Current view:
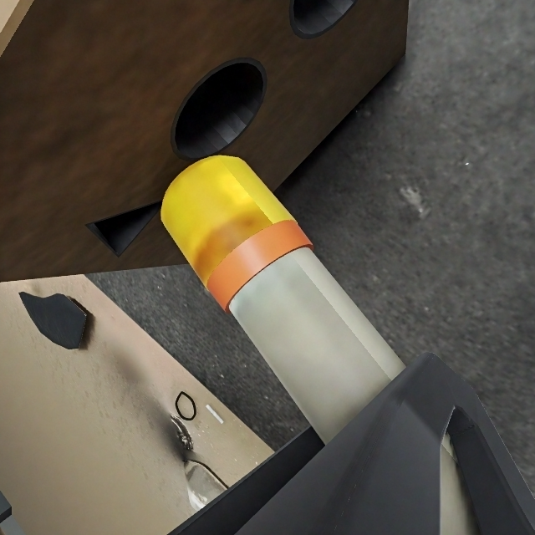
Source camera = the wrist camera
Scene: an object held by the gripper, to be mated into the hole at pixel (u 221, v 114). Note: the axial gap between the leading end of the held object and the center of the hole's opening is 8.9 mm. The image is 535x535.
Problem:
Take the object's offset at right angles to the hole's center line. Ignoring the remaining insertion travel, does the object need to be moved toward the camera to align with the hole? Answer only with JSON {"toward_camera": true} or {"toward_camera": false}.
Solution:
{"toward_camera": true}

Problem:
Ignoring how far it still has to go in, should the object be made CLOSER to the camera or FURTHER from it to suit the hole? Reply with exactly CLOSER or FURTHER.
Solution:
CLOSER

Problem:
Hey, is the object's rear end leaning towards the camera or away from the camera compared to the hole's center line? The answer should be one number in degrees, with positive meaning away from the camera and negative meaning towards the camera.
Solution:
-5.1

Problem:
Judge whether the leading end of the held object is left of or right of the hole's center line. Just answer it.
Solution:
left

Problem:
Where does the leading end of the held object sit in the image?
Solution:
[200, 188]

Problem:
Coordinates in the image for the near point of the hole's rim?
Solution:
[200, 84]

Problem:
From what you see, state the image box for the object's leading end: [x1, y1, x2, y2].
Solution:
[158, 151, 239, 220]

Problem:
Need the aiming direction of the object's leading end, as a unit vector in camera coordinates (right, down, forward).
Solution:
[-0.59, -0.77, 0.25]

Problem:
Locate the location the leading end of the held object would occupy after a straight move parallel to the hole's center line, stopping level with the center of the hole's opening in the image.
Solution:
[181, 166]

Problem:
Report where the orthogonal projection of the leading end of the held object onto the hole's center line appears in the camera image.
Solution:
[242, 137]

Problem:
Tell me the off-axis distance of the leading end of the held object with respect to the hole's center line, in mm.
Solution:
18.1
